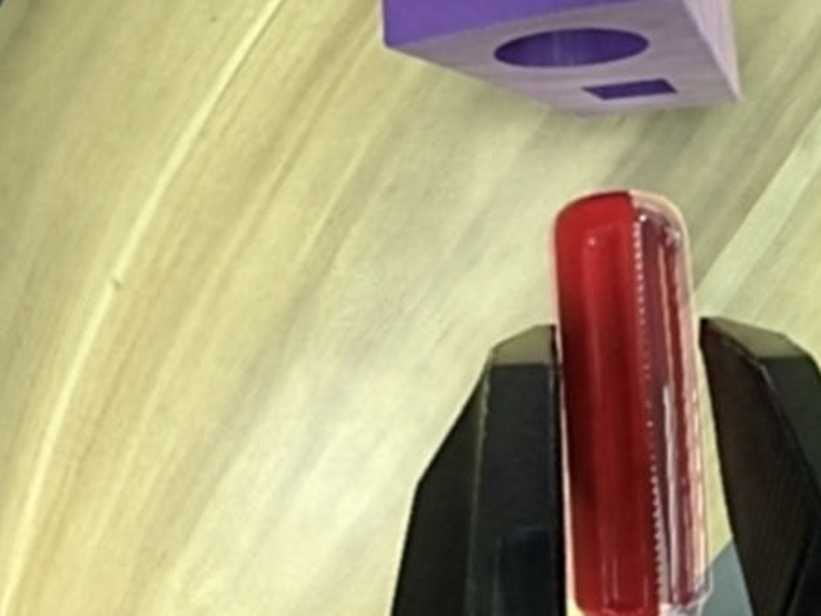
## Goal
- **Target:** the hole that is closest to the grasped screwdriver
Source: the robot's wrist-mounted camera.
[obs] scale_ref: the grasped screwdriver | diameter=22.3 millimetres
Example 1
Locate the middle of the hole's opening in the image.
[571, 49]
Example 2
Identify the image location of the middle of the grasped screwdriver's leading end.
[613, 203]
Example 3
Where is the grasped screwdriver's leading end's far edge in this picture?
[614, 220]
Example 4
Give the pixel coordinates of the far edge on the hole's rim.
[574, 67]
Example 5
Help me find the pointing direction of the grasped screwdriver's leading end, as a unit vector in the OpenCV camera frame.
[-0.06, -0.99, 0.12]
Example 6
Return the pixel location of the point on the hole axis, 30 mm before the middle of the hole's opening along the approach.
[585, 239]
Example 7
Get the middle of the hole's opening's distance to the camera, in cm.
11.0 cm
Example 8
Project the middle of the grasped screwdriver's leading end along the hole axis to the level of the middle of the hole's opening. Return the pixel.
[602, 54]
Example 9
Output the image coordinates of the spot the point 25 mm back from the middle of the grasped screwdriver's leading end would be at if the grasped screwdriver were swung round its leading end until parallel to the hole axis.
[623, 356]
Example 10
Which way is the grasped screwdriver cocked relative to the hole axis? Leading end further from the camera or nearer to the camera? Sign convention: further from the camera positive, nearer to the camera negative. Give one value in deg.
17
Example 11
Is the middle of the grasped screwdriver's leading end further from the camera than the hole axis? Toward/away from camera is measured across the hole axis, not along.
Yes
